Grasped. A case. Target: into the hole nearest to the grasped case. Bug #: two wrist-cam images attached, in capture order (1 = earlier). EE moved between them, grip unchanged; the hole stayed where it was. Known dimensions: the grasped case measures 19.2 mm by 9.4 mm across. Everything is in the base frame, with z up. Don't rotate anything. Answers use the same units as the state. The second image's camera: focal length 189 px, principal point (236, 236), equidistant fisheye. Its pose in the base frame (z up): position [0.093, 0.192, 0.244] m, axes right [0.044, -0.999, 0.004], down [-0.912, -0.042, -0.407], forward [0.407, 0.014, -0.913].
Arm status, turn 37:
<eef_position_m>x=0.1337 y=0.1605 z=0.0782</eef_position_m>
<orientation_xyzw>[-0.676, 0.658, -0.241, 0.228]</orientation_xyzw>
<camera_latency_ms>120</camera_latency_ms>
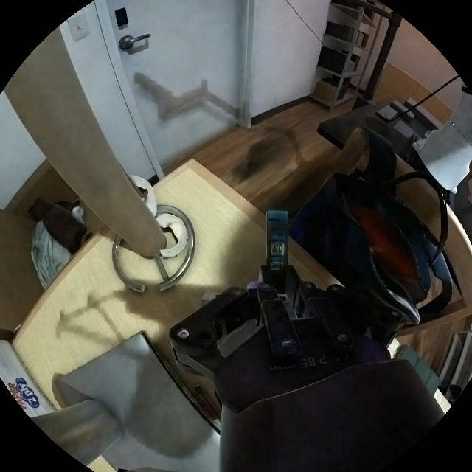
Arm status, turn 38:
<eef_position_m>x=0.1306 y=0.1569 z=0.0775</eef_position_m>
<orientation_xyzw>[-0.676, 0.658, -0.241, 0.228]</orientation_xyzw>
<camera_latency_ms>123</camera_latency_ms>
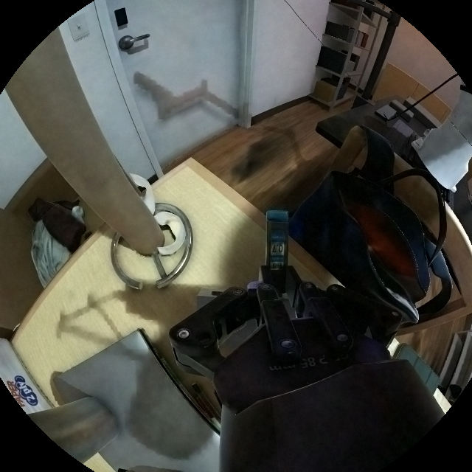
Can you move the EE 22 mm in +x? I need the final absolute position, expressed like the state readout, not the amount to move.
x=0.1526 y=0.1569 z=0.0775
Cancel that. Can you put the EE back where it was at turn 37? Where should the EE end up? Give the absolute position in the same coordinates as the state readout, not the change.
x=0.1337 y=0.1605 z=0.0782
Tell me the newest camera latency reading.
123 ms
